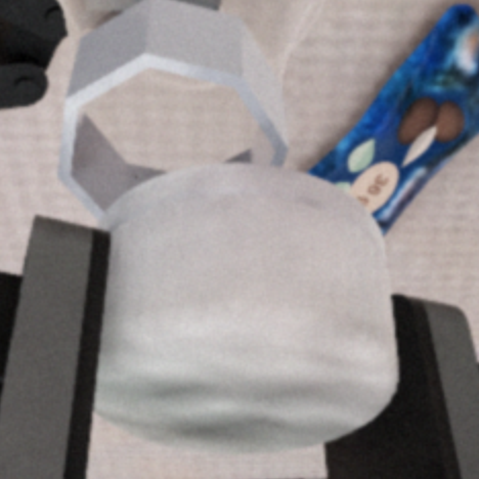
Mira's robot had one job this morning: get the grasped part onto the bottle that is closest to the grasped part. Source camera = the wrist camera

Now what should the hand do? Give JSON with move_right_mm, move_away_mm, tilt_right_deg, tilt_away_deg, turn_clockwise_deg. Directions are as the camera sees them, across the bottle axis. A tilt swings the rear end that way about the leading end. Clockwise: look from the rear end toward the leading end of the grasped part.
{"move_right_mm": -7.7, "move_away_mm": -5.1, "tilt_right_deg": 1, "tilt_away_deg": -13, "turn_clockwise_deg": 0}
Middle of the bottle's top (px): (171, 162)
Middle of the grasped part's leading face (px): (239, 260)
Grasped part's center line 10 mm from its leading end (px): (238, 340)
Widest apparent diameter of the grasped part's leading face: 291 px
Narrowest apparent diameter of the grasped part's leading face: 170 px
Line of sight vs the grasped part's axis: 55°
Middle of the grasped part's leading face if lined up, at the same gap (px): (167, 221)
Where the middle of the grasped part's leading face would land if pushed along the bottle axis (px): (237, 201)
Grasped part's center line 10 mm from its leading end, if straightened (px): (240, 327)
